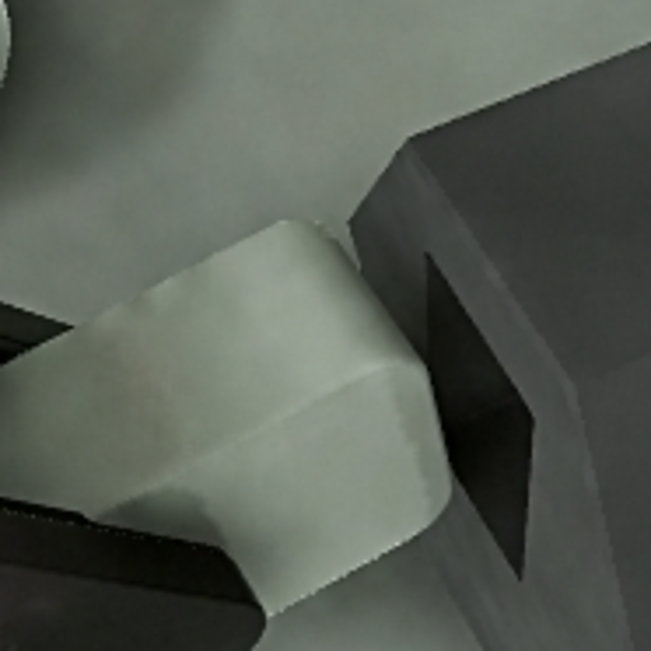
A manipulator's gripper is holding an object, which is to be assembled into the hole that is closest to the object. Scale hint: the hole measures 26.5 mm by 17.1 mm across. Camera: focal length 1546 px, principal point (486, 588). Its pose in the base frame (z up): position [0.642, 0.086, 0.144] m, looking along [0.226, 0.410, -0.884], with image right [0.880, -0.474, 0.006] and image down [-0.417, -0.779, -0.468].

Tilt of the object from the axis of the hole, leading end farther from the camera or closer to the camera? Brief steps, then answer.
If it were straight, the object would be seen about 77° from end-on
It's seen about 80° from end-on
Its rear end leans 80 - 77 = 3° farther from the camera, so its leading end points closer to the camera
=> closer
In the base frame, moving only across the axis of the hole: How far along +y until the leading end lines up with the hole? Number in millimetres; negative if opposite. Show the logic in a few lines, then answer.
Move down in the image ≈ 7.3 mm, along [0.00, -0.85, -0.53]
Move farther from the camera ≈ -2.3 mm, along [0.00, 0.53, -0.85]
y: 7.3 × -0.85 + -2.3 × 0.53 = -7.4 mm
=> -7.4
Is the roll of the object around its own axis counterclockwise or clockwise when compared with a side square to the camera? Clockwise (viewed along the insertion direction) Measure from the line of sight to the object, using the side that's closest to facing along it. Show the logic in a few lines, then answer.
Across its leading end, its midline runs from (350, 297) to (445, 433)
Square to the camera, that would run from (349, 274) to (443, 450)
So it's rolled about 35° counterclockwise
=> counterclockwise
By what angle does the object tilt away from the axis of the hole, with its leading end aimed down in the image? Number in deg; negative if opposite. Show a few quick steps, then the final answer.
Leading end at (396, 363)
20 mm back along its center line: (177, 481)
If it were straight, that would be at (168, 461)
The difference has a component of 21.4 px down in the image
At about 12.86 px/mm, that's 21.4 / 12.86 = 1.7 mm
Its rear end leans asin(1.7 / 20) = 5° that way, so its leading end points up in the image
=> -5
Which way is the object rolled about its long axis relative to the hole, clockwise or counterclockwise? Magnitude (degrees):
counterclockwise, 3 deg
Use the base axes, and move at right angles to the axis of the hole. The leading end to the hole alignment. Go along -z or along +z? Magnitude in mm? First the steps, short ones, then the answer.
Move down in the image ≈ 7.3 mm, along [0.00, -0.85, -0.53]
Move farther from the camera ≈ -2.3 mm, along [0.00, 0.53, -0.85]
z: 7.3 × -0.53 + -2.3 × -0.85 = -1.9 mm
=> -z, 1.9 mm
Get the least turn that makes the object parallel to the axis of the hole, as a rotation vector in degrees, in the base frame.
[0, 6, -2]
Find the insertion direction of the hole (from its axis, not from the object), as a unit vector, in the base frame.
[1.00, 0.00, 0.00]
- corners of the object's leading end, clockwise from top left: (325, 207), (426, 350), (461, 503), (372, 373)
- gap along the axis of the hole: 3.4 mm
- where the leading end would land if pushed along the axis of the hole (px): (434, 347)
